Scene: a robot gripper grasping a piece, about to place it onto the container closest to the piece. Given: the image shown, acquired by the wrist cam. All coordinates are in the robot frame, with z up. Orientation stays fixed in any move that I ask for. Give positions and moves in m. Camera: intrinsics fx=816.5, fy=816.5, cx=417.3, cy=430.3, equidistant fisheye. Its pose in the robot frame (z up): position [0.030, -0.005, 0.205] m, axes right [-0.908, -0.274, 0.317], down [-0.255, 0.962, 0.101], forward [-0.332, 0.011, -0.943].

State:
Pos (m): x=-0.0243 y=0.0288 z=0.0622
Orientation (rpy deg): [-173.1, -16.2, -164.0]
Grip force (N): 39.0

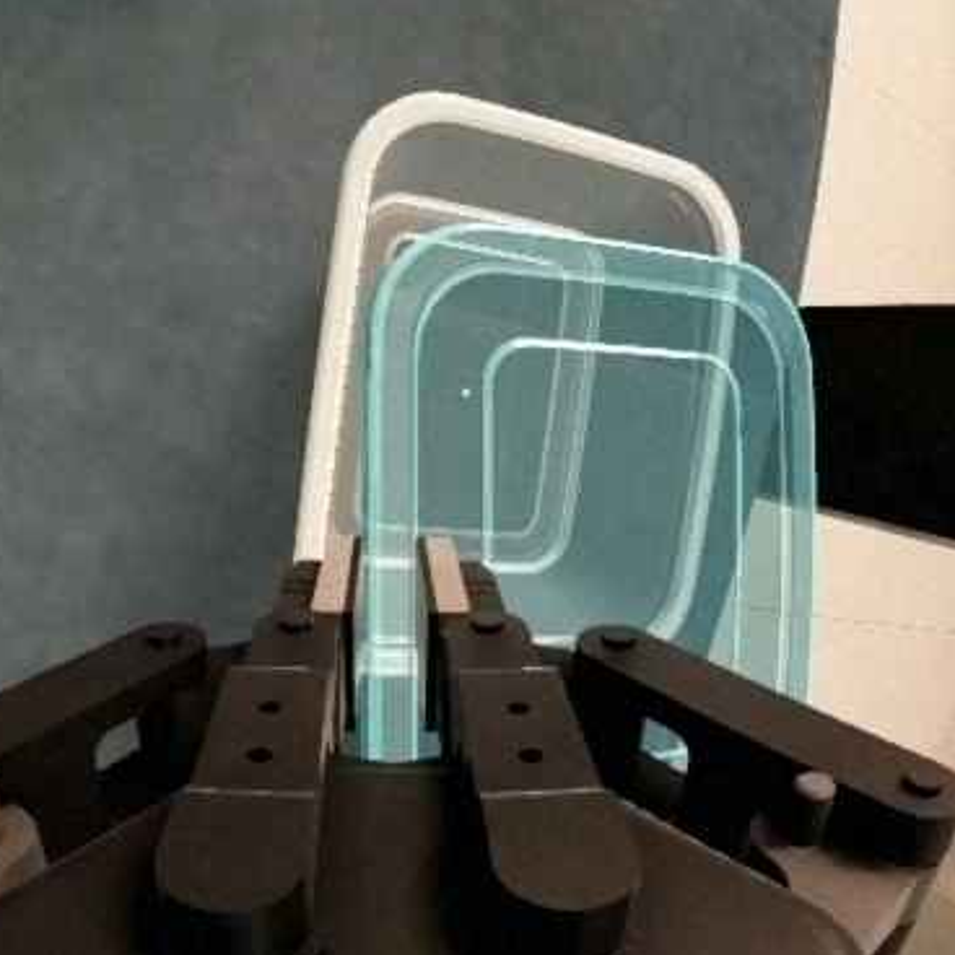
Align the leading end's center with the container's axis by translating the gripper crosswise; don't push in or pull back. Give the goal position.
x=-0.0102 y=-0.0027 z=0.0622
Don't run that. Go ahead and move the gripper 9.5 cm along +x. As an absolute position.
x=0.0707 y=0.0288 z=0.0622
